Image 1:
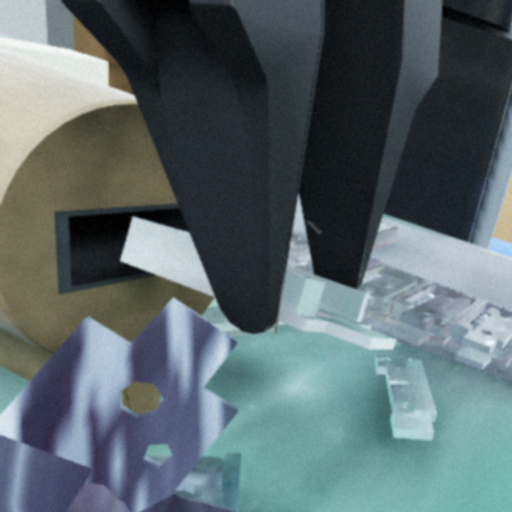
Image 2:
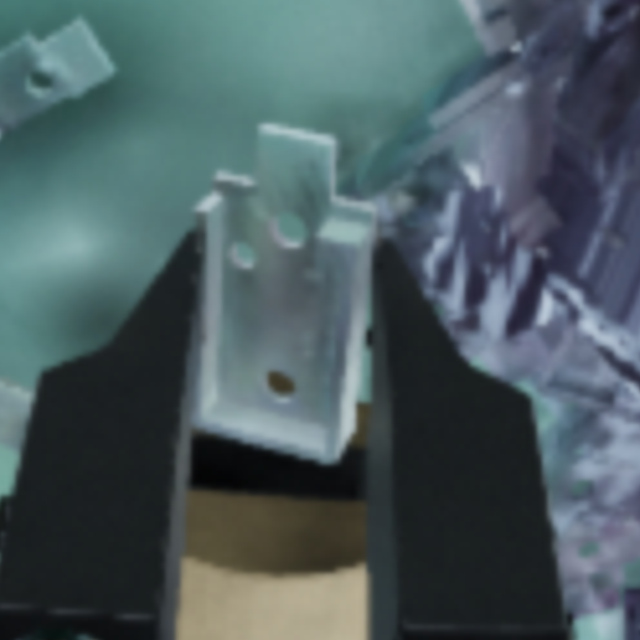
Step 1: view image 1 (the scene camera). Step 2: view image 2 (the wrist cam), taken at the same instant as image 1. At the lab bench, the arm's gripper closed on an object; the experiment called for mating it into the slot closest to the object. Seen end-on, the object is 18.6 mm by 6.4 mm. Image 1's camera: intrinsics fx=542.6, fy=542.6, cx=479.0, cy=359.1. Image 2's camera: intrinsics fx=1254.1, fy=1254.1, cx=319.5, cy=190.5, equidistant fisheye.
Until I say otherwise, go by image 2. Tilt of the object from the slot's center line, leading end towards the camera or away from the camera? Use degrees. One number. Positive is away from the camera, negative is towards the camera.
+2

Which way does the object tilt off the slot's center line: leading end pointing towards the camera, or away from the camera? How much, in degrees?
Away, 2°

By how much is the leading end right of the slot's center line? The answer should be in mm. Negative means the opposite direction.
0

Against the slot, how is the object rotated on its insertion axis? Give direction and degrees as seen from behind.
Clockwise 19°

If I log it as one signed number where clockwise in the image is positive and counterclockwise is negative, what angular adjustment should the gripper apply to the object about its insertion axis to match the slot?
-19°

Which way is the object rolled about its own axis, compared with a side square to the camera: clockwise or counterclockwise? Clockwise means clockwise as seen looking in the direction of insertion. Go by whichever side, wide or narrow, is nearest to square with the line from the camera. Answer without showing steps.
Clockwise

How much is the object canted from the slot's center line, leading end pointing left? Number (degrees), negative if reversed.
-1

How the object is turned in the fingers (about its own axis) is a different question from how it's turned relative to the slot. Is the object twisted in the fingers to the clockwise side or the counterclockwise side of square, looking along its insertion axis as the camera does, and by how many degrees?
the clockwise side, 20 degrees

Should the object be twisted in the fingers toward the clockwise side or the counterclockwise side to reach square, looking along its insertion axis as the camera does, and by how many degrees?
the counterclockwise side, 20 degrees

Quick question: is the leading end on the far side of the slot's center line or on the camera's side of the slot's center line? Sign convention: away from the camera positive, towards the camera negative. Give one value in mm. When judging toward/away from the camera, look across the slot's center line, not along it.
-1

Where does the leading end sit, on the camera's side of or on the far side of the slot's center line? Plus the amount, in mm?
Camera's side, 1 mm

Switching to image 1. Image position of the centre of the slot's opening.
[142, 243]

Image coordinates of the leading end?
[174, 249]

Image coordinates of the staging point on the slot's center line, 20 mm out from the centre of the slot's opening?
[244, 286]

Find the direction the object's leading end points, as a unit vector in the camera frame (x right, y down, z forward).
[-0.92, -0.33, 0.22]

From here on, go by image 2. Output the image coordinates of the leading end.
[271, 432]

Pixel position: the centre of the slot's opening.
[272, 467]

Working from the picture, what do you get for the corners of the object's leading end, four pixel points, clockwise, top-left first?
[210, 399], [353, 436], [336, 466], [189, 426]

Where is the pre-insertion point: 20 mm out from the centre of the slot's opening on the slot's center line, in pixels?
[284, 327]

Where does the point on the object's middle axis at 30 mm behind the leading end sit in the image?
[285, 207]

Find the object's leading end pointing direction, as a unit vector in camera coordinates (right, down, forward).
[-0.07, 0.90, 0.43]

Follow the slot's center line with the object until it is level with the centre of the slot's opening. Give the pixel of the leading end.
[268, 471]

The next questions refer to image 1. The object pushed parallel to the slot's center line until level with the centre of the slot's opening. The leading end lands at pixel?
[144, 237]
